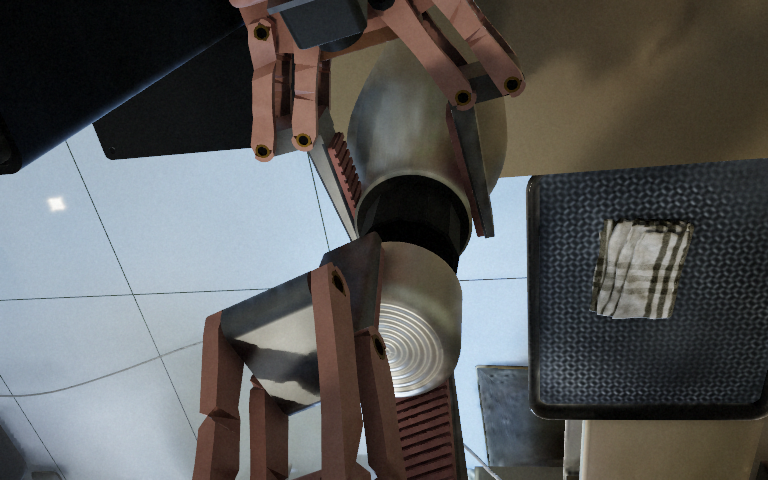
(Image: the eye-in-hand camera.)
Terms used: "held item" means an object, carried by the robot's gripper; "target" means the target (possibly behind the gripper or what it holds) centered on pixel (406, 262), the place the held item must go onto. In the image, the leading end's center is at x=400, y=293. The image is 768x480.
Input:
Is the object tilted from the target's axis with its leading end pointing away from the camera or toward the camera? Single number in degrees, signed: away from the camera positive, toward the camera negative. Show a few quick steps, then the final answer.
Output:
If it were straight, the object would be seen about 37° from end-on
It's seen about 39° from end-on
Its back end leans 39 - 37 = 2° away from the camera, so its leading end points toward the camera
=> -2

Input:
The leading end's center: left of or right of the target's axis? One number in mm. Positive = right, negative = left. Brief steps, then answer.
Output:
Leading end at x=400, y=293, target at x=406, y=262
Gap along the axis ≈ 17.6 mm
Pushed straight on, it lands at x=404, y=265
Its miss has a component of 1.0 px left
Scale that way ≈ 2.61 px/mm
Offset = 1.0 / 2.61 = 0.4 mm
=> -0.4

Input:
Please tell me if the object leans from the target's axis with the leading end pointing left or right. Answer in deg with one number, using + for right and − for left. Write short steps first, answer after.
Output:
Leading end at x=400, y=293
20 mm back along its center line: x=390, y=330
If it were straight, that would be at x=394, y=329
The difference has a component of 3.8 px left
At about 3.03 px/mm, that's 3.8 / 3.03 = 1.3 mm
Its back end leans asin(1.3 / 20) = 4° that way, so its leading end points right
=> 4

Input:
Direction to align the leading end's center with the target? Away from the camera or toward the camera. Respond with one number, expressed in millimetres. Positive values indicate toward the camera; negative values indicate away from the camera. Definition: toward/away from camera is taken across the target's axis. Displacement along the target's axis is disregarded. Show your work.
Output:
Leading end at x=400, y=293, target at x=406, y=262
Gap along the axis ≈ 17.6 mm
Pushed straight on, it lands at x=404, y=265
Its miss has a component of 3.9 px away from the camera
Scale that way ≈ 2.16 px/mm
Offset = 3.9 / 2.16 = 1.8 mm
=> 1.8

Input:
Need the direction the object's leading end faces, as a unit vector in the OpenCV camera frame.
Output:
[0.19, -0.53, 0.82]

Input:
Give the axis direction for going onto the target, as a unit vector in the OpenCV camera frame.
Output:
[0.12, -0.52, 0.85]

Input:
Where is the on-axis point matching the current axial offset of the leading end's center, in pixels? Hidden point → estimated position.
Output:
x=401, y=289
